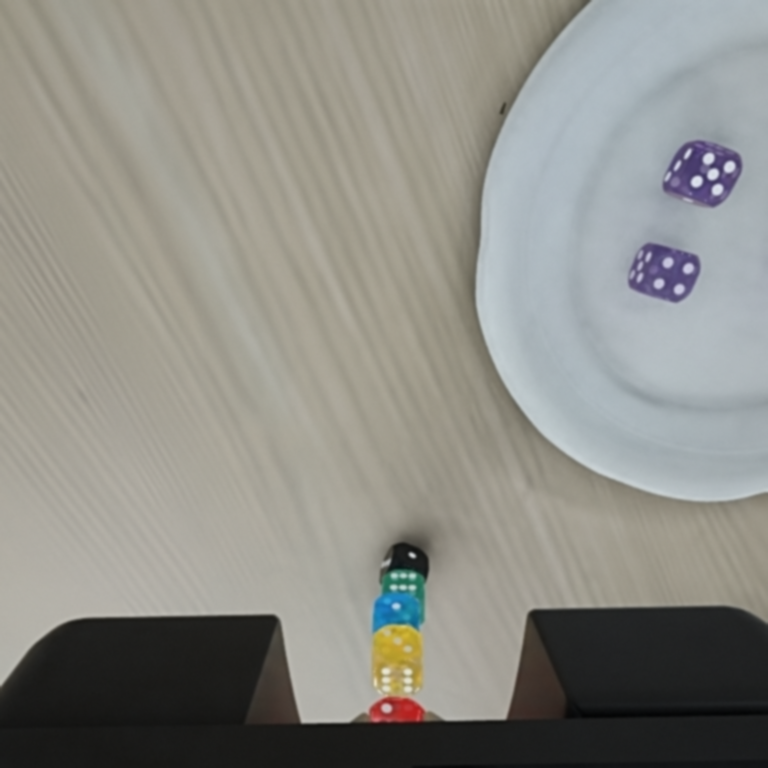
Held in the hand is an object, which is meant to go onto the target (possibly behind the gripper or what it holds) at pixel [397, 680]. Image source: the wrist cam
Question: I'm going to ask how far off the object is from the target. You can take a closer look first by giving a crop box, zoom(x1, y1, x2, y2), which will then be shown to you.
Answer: zoom(320, 650, 430, 760)
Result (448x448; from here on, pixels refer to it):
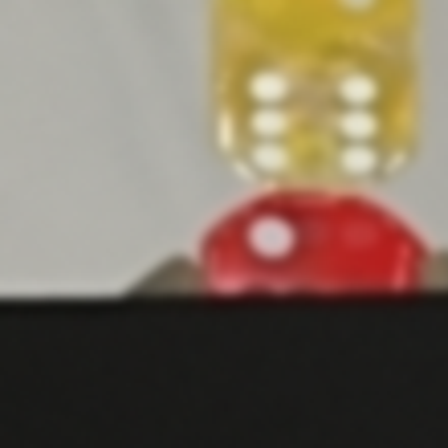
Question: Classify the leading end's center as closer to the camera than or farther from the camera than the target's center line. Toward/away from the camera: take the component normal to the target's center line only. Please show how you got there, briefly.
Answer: Leading end at (308, 264), target at (314, 124)
Gap along the axis ≈ 10.2 mm
Pushed straight on, it lands at (312, 132)
Its miss has a component of 7.9 px farther from the camera
Scale that way ≈ 11.67 px/mm
Offset = 7.9 / 11.67 = 0.7 mm
=> farther
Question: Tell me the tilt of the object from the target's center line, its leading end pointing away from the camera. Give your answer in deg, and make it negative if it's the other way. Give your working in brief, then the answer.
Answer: If it were straight, the object would be seen about 49° from end-on
It's seen about 51° from end-on
Its tail end leans 51 - 49 = 2° farther from the camera, so its leading end points closer to the camera
=> -2
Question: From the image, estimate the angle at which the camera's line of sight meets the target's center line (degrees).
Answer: 46°
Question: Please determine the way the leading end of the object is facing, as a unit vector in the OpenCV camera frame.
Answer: [0.00, -0.36, 0.93]
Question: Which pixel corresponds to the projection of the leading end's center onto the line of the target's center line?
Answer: (310, 256)
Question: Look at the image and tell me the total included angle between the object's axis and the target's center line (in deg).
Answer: 3°
